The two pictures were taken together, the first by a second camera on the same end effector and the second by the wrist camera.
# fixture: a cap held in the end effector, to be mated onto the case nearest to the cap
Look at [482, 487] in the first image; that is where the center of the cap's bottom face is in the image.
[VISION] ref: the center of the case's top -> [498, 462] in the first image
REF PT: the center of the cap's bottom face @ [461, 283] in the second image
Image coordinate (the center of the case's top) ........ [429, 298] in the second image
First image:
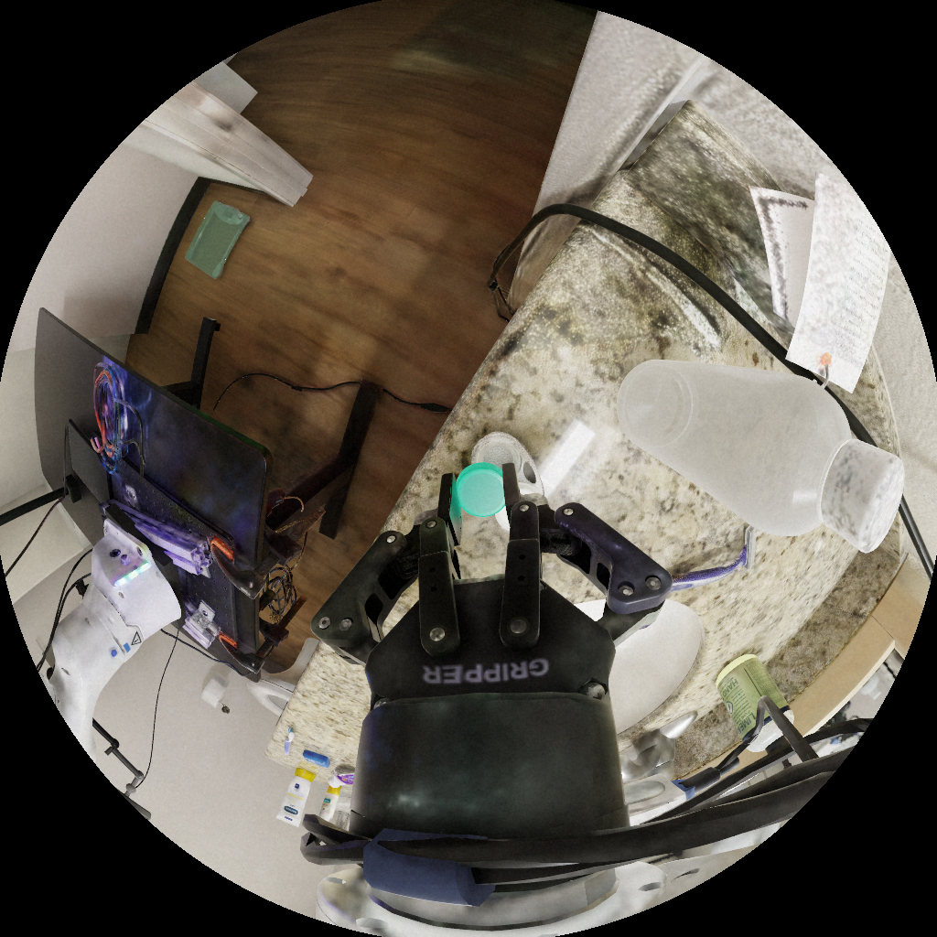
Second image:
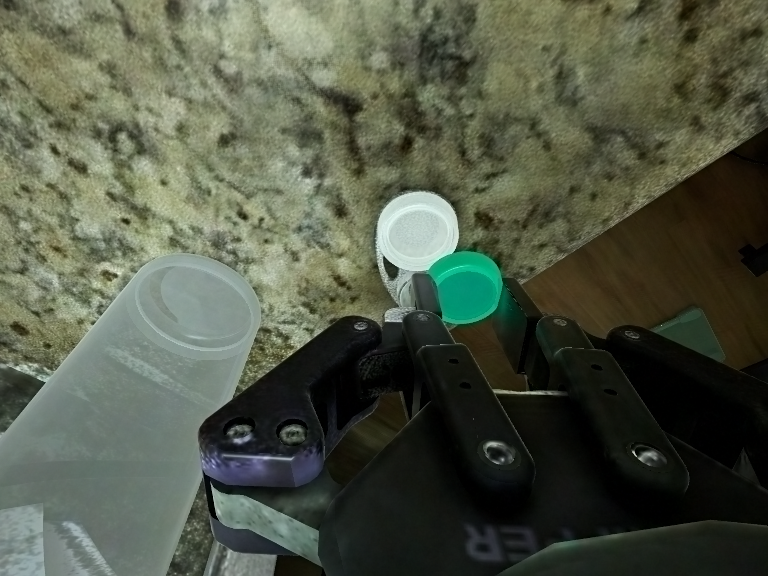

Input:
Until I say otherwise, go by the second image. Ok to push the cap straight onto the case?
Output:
Not yet. Shift the cap 14 mm to the left and 9 mm further from the camera. Then slide it straight on.
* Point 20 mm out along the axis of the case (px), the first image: [499, 474]
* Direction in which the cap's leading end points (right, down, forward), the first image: [0.06, -0.33, 0.94]
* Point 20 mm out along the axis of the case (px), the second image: [433, 330]
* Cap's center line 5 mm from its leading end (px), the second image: [463, 290]
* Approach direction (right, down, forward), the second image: [0.01, -0.62, 0.78]
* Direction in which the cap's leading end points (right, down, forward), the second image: [0.00, -0.62, 0.79]
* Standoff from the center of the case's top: 5 mm
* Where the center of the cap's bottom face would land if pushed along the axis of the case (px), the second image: [460, 276]
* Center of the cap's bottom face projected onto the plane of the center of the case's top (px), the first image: [482, 484]

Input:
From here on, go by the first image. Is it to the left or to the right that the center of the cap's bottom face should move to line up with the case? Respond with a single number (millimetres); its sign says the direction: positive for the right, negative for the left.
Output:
9
